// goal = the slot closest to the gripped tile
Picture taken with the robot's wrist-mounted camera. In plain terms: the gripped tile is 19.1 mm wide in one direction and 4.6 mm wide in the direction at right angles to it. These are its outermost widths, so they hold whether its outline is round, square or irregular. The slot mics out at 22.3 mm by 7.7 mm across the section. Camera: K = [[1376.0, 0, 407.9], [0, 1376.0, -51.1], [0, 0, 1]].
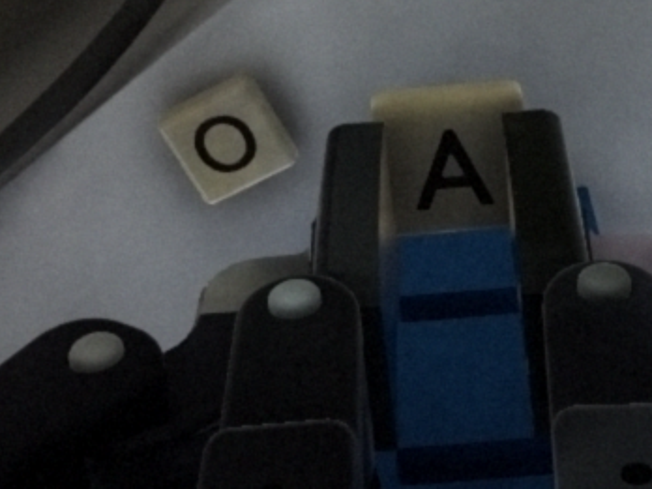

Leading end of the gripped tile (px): x=457, y=226
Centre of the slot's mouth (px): x=478, y=460
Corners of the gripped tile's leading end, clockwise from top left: x=384, y=223, x=529, y=210, x=532, y=228, x=384, y=241
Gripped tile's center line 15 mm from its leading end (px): x=448, y=121
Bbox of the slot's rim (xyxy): [395, 435, 563, 486]
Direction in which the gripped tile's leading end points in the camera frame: [0.09, 0.95, 0.31]
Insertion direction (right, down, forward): [0.10, 0.95, 0.31]
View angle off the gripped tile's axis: 60°
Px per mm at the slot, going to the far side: 4.9
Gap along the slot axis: 33.6 mm
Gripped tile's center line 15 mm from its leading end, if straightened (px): x=447, y=121
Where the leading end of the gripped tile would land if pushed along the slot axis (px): x=478, y=441

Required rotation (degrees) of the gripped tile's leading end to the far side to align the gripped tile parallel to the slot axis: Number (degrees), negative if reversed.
0

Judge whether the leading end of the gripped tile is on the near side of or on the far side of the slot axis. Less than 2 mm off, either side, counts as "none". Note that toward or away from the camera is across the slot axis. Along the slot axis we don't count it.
Far side

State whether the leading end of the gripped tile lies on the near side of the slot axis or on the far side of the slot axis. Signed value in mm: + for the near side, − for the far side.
-3.9

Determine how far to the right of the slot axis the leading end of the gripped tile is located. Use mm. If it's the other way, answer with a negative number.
0.2
